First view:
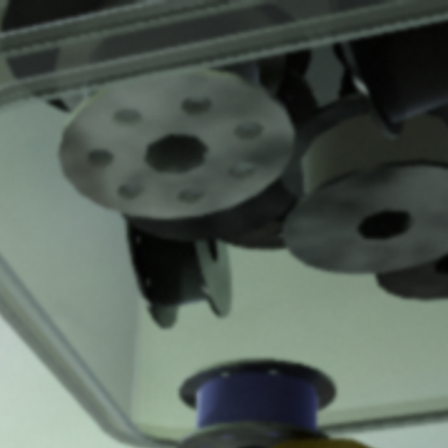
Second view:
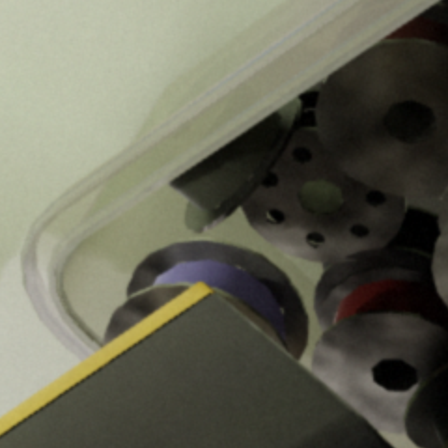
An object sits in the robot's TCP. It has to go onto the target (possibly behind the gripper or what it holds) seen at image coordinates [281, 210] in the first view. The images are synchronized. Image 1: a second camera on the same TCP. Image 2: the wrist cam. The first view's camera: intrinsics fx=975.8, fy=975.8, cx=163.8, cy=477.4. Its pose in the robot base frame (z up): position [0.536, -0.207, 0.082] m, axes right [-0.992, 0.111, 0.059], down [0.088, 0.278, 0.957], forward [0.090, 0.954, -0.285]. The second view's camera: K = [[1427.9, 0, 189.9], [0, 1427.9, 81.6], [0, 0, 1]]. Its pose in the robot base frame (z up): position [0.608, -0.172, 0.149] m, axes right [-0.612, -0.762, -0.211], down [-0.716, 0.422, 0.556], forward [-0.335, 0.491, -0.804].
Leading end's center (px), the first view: (257, 390)
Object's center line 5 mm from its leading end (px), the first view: (256, 425)
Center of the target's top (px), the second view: (320, 198)
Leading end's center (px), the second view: (216, 314)
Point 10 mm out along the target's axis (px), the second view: (308, 251)
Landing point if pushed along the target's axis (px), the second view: (252, 189)
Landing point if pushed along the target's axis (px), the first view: (243, 240)
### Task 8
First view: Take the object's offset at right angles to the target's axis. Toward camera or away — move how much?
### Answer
6.5 mm toward the camera.
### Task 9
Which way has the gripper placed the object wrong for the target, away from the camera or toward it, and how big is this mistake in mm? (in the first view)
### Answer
Away from the camera, 6.5 mm.
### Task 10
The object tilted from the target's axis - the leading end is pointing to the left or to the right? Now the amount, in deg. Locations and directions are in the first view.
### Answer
Right, 6°
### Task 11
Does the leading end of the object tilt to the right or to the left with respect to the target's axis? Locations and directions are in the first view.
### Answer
Right
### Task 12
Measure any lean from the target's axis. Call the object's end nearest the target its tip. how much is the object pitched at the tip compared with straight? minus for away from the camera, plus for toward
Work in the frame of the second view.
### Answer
-4°
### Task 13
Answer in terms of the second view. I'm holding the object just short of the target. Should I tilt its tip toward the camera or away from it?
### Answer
Toward the camera.
